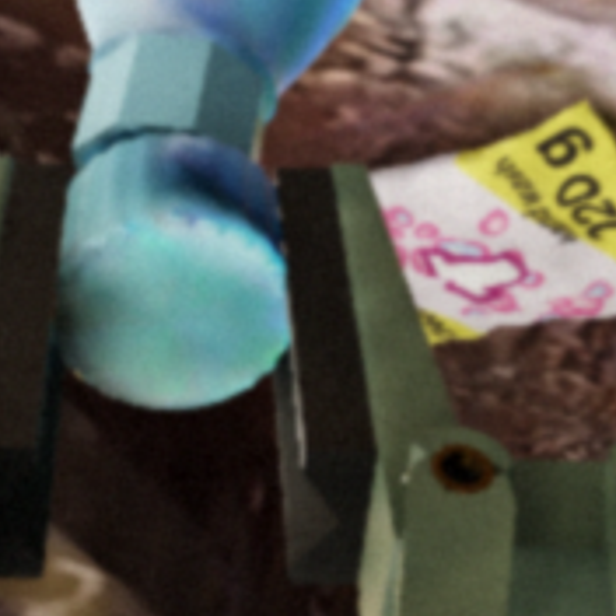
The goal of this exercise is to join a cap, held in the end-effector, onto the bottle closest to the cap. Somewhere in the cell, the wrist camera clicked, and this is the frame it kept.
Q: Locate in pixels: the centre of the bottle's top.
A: [162, 180]

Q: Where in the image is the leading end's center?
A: [172, 229]

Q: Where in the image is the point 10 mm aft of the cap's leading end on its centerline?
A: [172, 274]

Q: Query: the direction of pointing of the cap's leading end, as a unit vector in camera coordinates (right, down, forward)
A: [0.01, -0.51, 0.86]

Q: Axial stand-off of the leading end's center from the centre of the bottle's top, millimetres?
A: 8 mm

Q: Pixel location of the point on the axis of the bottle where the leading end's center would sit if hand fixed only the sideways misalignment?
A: [152, 225]

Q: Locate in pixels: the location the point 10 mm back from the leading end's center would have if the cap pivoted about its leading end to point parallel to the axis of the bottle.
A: [159, 292]

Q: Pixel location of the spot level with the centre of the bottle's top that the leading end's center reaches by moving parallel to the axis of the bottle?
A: [181, 184]

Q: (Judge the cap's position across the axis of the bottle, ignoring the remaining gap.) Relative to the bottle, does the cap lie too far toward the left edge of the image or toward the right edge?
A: It lies too far toward the right edge.

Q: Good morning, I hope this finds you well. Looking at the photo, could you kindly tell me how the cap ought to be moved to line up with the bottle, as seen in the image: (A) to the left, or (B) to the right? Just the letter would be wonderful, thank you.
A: A

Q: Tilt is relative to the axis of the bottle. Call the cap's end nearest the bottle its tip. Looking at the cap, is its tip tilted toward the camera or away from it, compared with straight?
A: away

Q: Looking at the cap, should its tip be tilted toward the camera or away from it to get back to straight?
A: toward

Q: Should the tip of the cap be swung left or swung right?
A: It should be swung right.

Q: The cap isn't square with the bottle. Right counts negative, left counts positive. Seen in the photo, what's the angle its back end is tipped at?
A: -6°
